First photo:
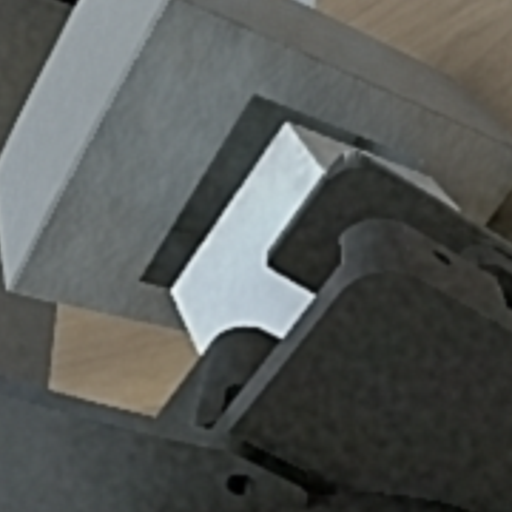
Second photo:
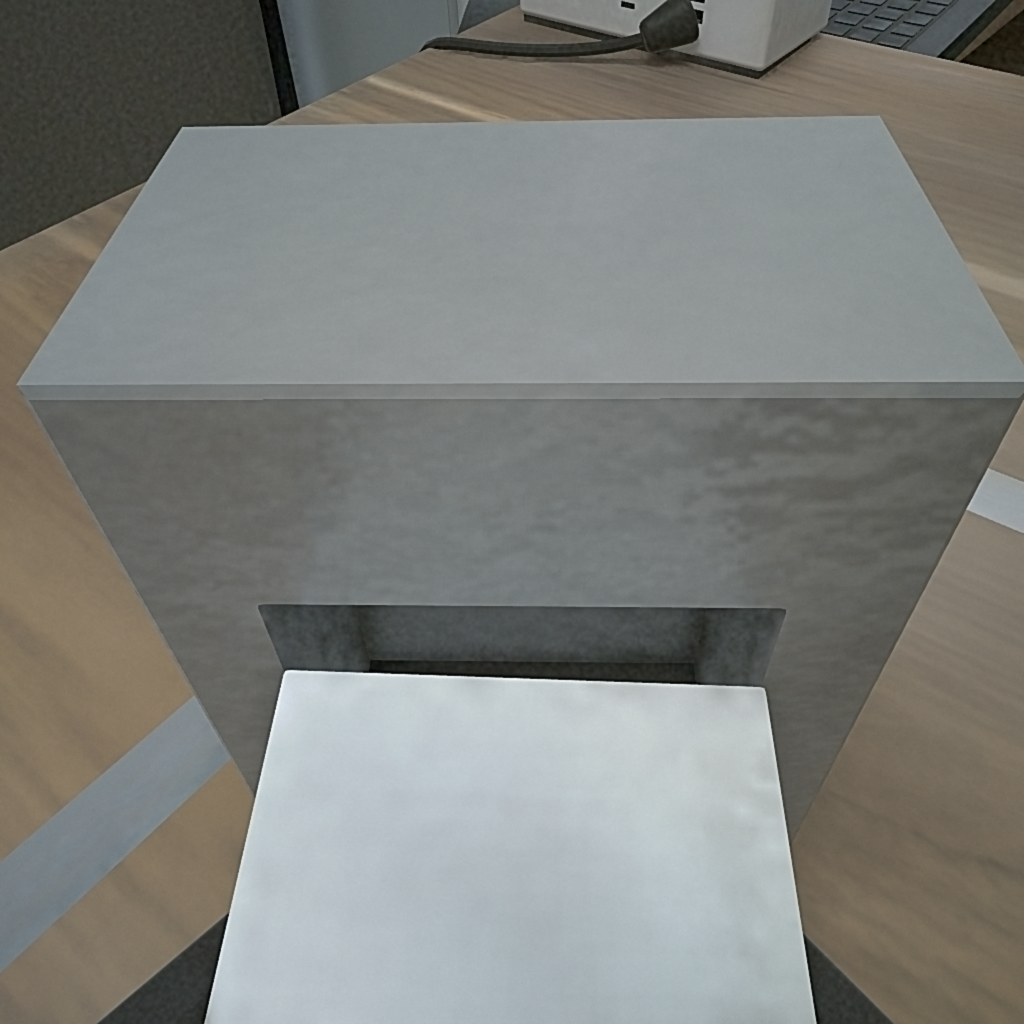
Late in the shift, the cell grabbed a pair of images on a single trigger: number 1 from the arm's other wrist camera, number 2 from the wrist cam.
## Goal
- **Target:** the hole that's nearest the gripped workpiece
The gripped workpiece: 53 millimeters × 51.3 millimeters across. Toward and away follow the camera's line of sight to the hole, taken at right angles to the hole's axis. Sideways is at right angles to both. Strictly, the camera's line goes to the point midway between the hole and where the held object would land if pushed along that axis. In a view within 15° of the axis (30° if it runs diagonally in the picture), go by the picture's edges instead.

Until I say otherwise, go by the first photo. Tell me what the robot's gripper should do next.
Swing the gripped workpiece's back end 4° closer to the camera, pivoting on its leading end. Shift the gripped workpiece 2.7 mm left and 4.7 mm closer to the camera. Then push it straight in.
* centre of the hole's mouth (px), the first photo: x=285, y=221
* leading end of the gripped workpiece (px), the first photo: x=304, y=231
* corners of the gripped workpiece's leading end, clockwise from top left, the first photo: x=285, y=118, x=430, y=175, x=319, y=320, x=168, y=289
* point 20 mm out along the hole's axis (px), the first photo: x=315, y=272
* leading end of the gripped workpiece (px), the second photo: x=521, y=765
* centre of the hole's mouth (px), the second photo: x=523, y=732
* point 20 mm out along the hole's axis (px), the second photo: x=519, y=890
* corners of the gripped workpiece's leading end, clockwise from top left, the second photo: x=283, y=664, x=766, y=681, x=691, y=837, x=351, y=824
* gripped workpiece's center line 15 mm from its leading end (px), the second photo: x=517, y=883
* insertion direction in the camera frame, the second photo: [0.03, -0.74, 0.67]
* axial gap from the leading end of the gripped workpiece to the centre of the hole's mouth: 2.0 mm
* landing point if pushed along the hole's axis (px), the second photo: x=522, y=751
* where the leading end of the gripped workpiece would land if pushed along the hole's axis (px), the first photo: x=301, y=227
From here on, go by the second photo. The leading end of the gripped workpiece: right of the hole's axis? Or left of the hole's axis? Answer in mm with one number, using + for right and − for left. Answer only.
-0.2
